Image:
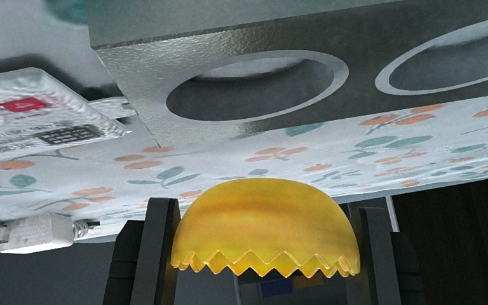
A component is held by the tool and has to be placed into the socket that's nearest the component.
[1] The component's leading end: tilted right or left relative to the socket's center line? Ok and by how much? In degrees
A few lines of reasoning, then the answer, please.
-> Leading end at [266, 187]
20 mm back along its center line: [264, 265]
If it were straight, that would be at [279, 264]
The difference has a component of 15.5 px left
At about 3.95 px/mm, that's 15.5 / 3.95 = 3.9 mm
Its back end leans asin(3.9 / 20) = 11° that way, so its leading end points right
Final answer: 11 degrees right
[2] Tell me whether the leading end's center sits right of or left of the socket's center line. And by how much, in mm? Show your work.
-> Leading end at [266, 187], socket at [250, 94]
Gap along the axis ≈ 27.0 mm
Pushed straight in, it lands at [249, 91]
Its miss has a component of 0.5 px left
Scale that way ≈ 3.61 px/mm
Offset = 0.5 / 3.61 = 0.1 mm
Final answer: 0.1 mm left
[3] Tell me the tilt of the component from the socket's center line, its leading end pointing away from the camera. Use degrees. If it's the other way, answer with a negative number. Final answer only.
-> 6
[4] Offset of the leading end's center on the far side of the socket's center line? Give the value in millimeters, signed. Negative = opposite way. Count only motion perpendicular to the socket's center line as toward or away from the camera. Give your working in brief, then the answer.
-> Leading end at [266, 187], socket at [250, 94]
Gap along the axis ≈ 27.0 mm
Pushed straight in, it lands at [249, 91]
Its miss has a component of 2.4 px towards the camera
Scale that way ≈ 1.19 px/mm
Offset = 2.4 / 1.19 = 2.0 mm
Final answer: -2.0
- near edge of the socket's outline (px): [244, 61]
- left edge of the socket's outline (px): [167, 108]
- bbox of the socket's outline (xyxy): [165, 57, 334, 120]
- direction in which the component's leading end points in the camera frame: [0.04, -0.95, 0.30]
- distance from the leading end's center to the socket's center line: 2.1 mm
